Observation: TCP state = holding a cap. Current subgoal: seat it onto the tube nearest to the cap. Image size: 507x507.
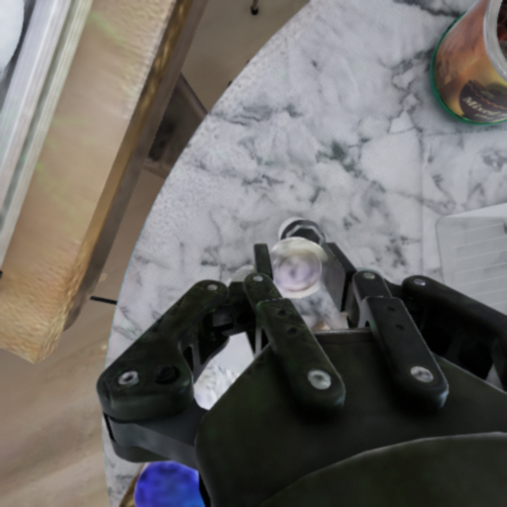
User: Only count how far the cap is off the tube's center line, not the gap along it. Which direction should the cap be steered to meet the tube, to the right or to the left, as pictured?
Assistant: It should be steered to the right.

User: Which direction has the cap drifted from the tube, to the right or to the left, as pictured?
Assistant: It has drifted to the left.

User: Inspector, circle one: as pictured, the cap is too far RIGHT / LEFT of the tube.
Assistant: Left

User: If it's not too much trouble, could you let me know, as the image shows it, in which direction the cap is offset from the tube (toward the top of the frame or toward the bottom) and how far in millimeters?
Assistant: Toward the bottom of the frame, 7.6 mm

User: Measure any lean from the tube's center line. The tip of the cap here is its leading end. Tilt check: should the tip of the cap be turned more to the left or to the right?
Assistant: right

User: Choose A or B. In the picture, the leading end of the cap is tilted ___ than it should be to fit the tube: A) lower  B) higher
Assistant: B
